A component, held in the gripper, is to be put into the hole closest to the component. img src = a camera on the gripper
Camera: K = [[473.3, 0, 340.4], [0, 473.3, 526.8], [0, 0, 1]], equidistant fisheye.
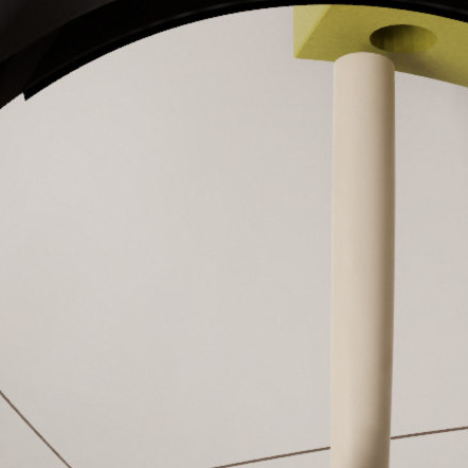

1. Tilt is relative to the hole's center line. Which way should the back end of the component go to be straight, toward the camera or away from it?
Away from the camera, by 6°.
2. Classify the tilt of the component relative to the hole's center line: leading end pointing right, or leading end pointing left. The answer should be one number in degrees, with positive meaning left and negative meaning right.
-1
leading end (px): (363, 66)
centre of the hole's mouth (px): (403, 39)
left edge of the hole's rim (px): (369, 39)
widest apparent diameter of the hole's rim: 68 px
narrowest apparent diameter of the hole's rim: 29 px
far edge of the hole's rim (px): (402, 53)
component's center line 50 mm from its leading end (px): (363, 230)
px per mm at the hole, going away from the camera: 1.6
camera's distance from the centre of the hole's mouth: 14.7 cm
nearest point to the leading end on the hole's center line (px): (404, 64)
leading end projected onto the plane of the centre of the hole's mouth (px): (363, 42)
